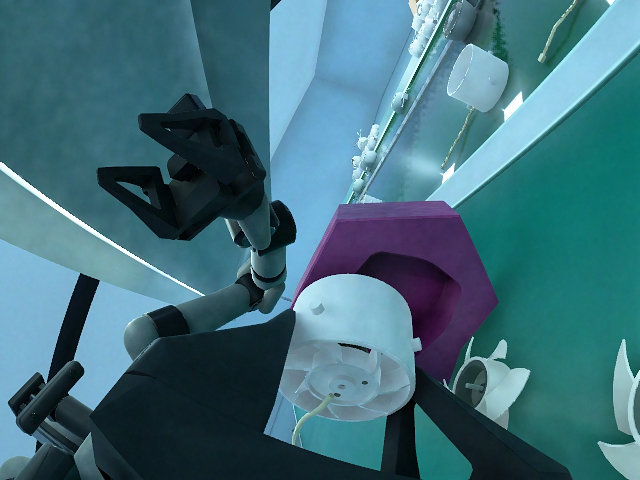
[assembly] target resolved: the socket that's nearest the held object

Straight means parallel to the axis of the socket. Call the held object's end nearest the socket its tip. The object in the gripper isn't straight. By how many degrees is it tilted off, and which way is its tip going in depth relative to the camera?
6.8°, tip toward the camera

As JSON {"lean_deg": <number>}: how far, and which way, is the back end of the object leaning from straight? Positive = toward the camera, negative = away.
{"lean_deg": -6.8}

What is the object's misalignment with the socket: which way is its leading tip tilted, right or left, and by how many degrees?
Right, 5.5 degrees

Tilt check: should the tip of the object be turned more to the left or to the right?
left

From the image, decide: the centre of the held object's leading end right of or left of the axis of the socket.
left
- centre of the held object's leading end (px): (351, 322)
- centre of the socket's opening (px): (397, 310)
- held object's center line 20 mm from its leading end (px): (346, 358)
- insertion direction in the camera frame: [0.10, -0.35, 0.93]
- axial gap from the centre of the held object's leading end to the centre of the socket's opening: 6.4 mm
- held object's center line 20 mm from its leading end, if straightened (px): (350, 354)
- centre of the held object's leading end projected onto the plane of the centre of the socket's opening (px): (352, 314)
